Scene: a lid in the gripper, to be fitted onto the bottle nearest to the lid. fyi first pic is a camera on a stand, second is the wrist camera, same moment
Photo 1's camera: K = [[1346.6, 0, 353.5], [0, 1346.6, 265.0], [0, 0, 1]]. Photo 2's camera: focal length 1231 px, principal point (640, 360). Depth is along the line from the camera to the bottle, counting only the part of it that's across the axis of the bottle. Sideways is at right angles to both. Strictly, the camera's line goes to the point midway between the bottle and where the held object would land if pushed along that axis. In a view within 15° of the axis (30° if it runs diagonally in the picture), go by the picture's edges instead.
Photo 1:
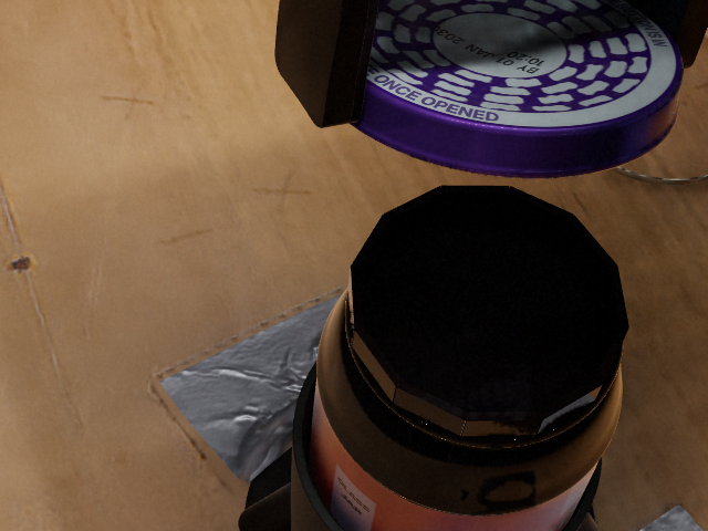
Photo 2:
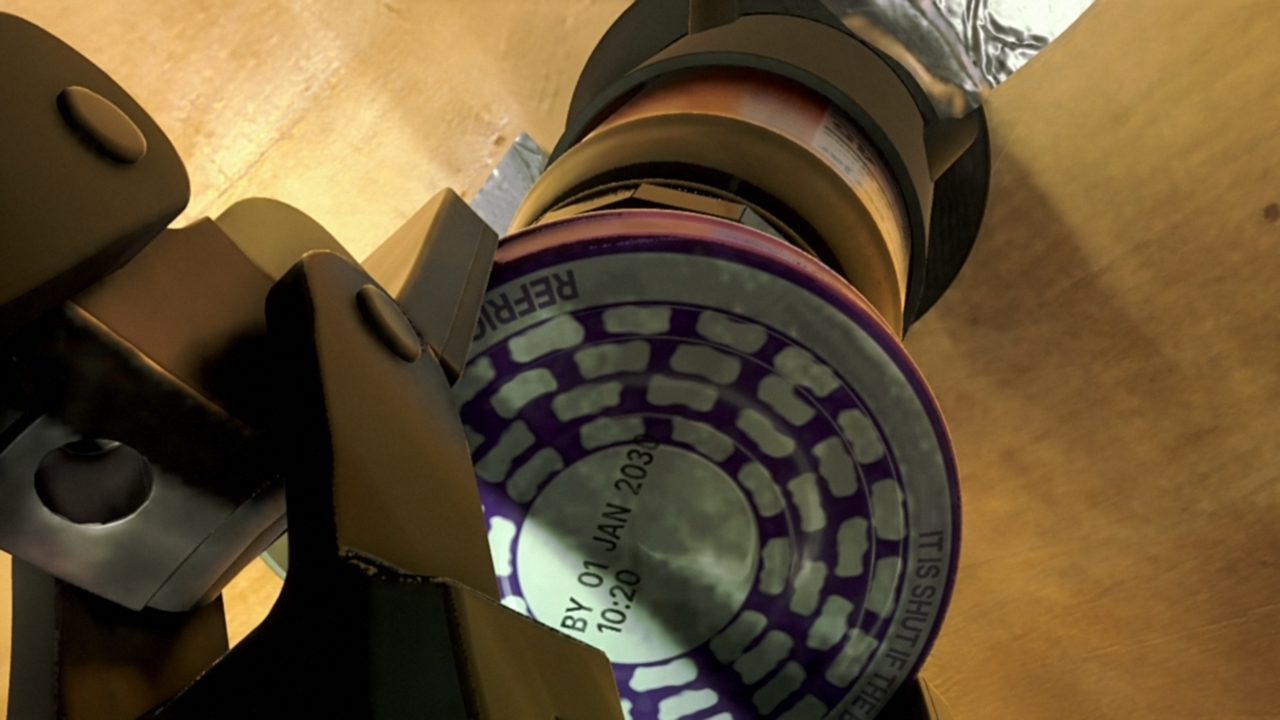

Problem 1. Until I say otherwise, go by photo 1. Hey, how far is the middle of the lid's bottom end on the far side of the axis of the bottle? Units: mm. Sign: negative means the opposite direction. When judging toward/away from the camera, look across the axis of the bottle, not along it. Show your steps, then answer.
Photo 1: leading end at (494, 78), bottle at (489, 296)
Photo 2: leading end at (631, 525), bottle at (651, 392)
Let g be the gap along the axis, d the offset away from photo 1's camera, and s the offset to the right in photo 1
s ≈ -10.1 mm
In photo 1 it looks 38.6 mm out along the axis: 0.54 g + 0.84 d + 0.03 s = 38.6
In photo 2 it looks 13.4 mm out along the axis: 0.46 g - 0.41 d + 0.79 s = 13.4
Solving: g = 55.8 mm, d = 10.4 mm
Answer: 10.4
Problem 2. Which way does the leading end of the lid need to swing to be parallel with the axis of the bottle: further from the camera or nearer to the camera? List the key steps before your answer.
Leading end at (494, 78)
10 mm back along its center line: (502, 29)
If it were straight, that would be at (502, 42)
The difference has a component of 14.0 px further from the camera
At about 4.13 px/mm, that's 14.0 / 4.13 = 3.4 mm
Its tail end leans asin(3.4 / 10) = 20° that way, so its leading end points nearer to the camera
Answer: further
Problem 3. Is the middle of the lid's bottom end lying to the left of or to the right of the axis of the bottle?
left
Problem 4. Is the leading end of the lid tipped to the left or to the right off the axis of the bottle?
right
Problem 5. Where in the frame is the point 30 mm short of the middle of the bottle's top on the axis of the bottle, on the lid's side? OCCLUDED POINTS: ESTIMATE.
(512, 216)
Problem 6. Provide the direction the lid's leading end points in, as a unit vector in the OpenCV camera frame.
[-0.08, 0.80, 0.60]
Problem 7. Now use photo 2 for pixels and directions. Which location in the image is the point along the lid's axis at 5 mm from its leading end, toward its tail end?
(637, 547)
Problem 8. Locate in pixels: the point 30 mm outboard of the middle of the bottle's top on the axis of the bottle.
(602, 487)
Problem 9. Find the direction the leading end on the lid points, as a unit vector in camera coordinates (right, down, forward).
[-0.12, -0.31, 0.94]
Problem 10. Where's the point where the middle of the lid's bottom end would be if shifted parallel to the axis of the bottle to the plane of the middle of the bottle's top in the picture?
(718, 332)
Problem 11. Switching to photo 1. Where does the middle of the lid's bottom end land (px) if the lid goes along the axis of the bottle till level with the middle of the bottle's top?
(453, 245)
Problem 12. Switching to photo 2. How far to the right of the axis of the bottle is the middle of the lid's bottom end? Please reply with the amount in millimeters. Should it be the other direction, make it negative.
4.9
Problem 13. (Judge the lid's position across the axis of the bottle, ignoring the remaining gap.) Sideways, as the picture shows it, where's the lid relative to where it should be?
Too far right
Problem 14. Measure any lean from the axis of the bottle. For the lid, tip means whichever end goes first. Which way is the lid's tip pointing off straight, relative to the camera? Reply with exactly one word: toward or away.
away
